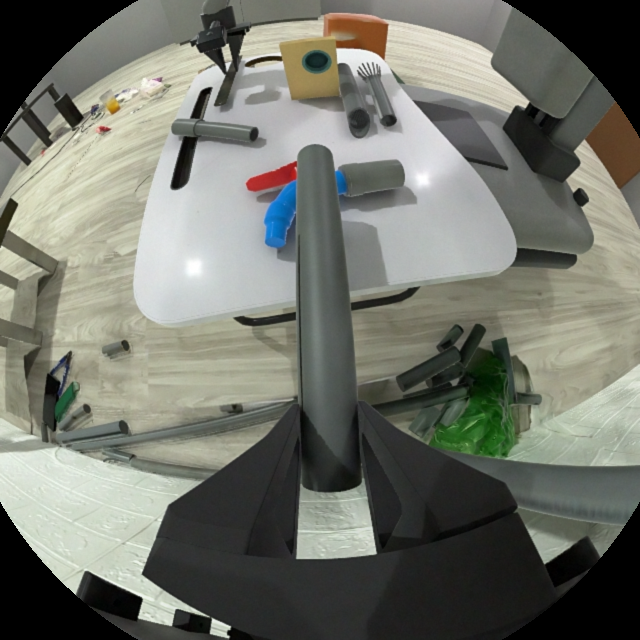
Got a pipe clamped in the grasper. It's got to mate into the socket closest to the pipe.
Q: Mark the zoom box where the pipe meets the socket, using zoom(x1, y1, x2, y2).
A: zoom(170, 10, 460, 300)
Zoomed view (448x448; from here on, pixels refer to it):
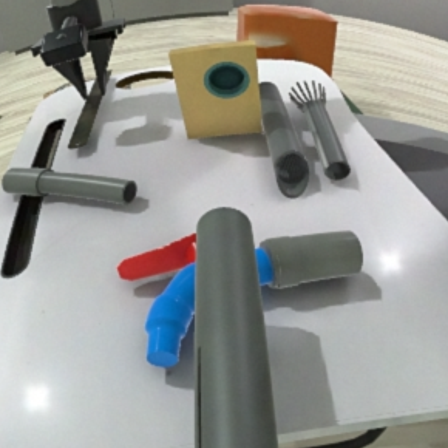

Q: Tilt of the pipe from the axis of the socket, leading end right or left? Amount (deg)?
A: 1.3° left

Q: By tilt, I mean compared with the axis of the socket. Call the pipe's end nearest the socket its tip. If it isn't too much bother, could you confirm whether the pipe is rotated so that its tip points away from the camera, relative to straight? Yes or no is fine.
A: Yes

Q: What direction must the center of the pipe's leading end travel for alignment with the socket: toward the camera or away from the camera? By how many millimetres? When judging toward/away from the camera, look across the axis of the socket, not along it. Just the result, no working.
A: 10 mm toward

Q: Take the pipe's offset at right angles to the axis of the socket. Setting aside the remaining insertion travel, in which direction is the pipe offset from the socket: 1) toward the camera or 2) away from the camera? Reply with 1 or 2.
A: 2

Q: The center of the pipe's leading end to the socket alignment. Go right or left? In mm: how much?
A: 5 mm right

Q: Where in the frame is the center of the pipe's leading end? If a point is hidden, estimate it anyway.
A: (224, 228)

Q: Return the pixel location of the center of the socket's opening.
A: (226, 80)

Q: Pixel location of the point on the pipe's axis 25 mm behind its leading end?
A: (225, 258)

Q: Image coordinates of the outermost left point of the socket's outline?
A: (208, 81)

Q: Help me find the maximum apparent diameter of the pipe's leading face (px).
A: 56

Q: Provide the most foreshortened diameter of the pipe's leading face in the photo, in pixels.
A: 43

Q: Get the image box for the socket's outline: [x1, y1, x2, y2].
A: [208, 65, 245, 94]

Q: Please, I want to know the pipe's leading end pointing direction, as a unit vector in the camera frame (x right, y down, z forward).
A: [-0.04, -0.95, 0.32]

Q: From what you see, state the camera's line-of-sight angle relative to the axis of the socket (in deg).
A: 18.1

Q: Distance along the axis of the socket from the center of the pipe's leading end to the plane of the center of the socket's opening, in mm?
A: Can't tell exactly at this size: roughly 197 to 238 mm. A closer look would settle it.

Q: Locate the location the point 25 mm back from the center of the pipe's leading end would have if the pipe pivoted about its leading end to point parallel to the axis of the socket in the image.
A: (224, 262)

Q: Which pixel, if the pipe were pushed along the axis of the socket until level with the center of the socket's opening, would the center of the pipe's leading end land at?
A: (221, 89)
